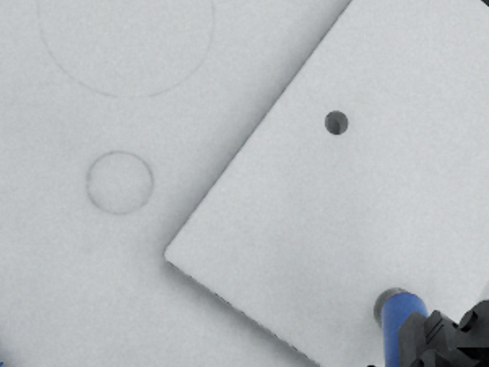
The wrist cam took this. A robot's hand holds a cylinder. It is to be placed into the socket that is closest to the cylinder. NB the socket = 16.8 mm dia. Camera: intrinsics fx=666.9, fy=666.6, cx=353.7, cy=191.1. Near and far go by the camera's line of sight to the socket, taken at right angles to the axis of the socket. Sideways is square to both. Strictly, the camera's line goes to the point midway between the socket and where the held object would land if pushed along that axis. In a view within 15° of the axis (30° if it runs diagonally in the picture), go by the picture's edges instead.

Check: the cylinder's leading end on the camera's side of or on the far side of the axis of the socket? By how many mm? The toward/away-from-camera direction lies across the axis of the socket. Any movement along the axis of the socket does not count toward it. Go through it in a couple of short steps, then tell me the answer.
Leading end at (404, 313), socket at (395, 310)
Gap along the axis ≈ 15.9 mm
Pushed straight in, it lands at (391, 308)
Its miss has a component of 5.5 px towards the camera
Scale that way ≈ 2.59 px/mm
Offset = 5.5 / 2.59 = 2.1 mm
=> 2.1 mm to the camera's side

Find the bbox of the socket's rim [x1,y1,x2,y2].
[374, 288, 417, 333]

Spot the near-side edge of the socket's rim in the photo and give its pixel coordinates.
(375, 302)

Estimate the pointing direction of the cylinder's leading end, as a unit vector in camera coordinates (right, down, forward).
[0.00, -0.25, 0.97]

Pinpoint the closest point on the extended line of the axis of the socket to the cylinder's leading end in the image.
(409, 315)

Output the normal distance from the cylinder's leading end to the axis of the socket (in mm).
2.1
